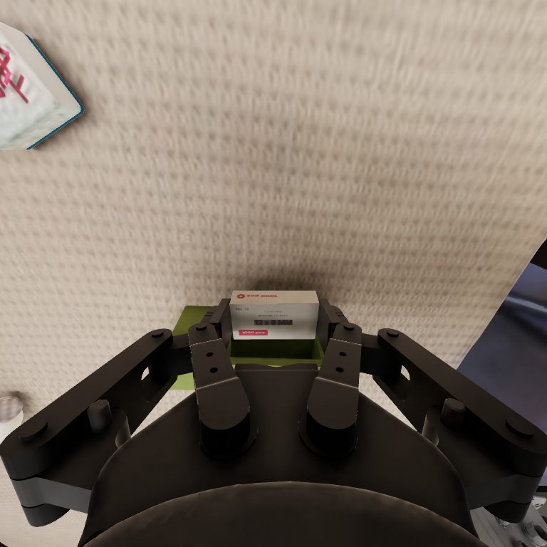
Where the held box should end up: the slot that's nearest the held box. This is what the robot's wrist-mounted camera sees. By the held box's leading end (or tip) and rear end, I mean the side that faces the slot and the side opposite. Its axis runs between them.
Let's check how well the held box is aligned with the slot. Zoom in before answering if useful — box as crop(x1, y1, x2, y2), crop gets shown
crop(160, 220, 360, 420)
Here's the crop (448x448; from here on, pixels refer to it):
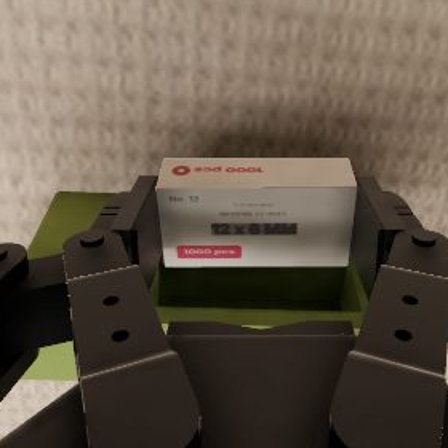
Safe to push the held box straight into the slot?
Not yet. Swing the held box's rear end 4° right, pivoting on its leading end. Shift the held box 10.2 mm toward the camera. Then push it straight in.
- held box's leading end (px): [256, 249]
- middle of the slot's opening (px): [255, 282]
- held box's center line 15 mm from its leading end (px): [256, 212]
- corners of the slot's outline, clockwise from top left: [158, 254], [348, 260], [362, 312], [148, 306]
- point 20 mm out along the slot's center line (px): [260, 230]
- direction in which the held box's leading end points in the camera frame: [0.00, 0.87, 0.49]
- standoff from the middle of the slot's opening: 3.2 mm
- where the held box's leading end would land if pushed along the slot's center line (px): [255, 257]
